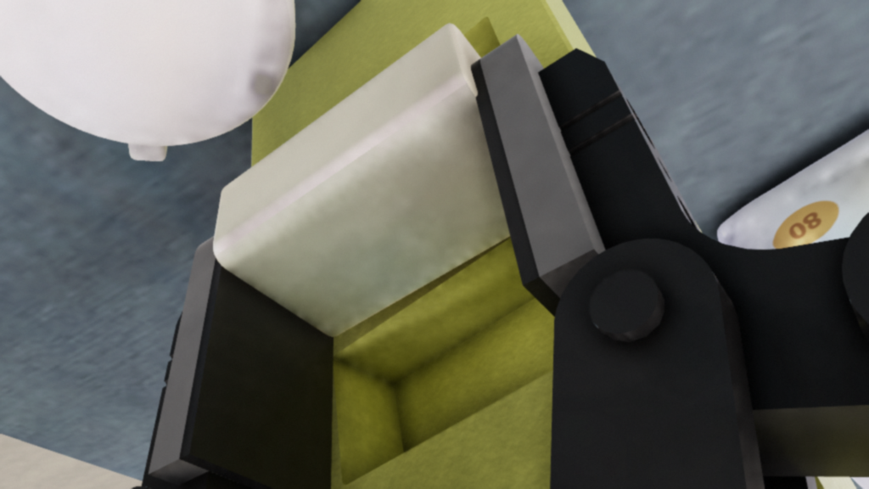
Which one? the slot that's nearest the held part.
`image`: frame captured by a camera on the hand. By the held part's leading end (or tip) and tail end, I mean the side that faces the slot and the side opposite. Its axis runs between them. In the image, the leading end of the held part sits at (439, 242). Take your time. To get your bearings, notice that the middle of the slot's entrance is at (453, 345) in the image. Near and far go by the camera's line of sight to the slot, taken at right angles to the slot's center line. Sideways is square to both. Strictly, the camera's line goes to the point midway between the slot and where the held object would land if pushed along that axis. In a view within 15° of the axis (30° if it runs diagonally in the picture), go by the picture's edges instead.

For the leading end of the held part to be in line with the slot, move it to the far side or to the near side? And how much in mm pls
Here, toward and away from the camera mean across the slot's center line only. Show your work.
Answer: Leading end at (439, 242), slot at (453, 345)
Gap along the axis ≈ 3.3 mm
Pushed straight in, it lands at (453, 252)
Its miss has a component of 49.8 px to the far side
Scale that way ≈ 4.67 px/mm
Offset = 49.8 / 4.67 = 10.7 mm
Final answer: near side, 10.7 mm

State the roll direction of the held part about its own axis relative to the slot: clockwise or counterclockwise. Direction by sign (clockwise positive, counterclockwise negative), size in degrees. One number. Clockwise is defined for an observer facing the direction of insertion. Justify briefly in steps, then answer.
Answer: Across its leading end, its midline runs from (337, 303) to (557, 172)
Matched to the slot, that would run from (337, 305) to (556, 171)
So it's rolled about 1° clockwise
Final answer: 1

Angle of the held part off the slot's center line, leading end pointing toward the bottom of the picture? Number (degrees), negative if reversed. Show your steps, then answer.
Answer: Leading end at (439, 242)
20 mm back along its center line: (352, 162)
If it were straight, that would be at (344, 175)
The difference has a component of 15.4 px toward the top of the picture
At about 7.56 px/mm, that's 15.4 / 7.56 = 2.0 mm
Its tail end leans asin(2.0 / 20) = 6° that way, so its leading end points toward the bottom of the picture
Final answer: 6

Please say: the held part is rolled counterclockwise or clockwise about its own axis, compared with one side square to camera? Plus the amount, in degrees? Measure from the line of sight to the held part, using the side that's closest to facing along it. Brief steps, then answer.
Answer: Across its leading end, its midline runs from (337, 303) to (557, 172)
Square to the camera, that would run from (348, 342) to (531, 142)
So it's rolled about 26° clockwise
Final answer: clockwise, 26°

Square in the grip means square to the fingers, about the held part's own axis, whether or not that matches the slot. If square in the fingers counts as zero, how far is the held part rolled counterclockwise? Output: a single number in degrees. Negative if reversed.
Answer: 2

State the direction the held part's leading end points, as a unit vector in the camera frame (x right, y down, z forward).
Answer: [0.58, 0.53, 0.62]

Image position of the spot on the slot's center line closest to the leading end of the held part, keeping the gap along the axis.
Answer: (438, 337)

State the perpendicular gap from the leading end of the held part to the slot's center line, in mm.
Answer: 15.7 mm
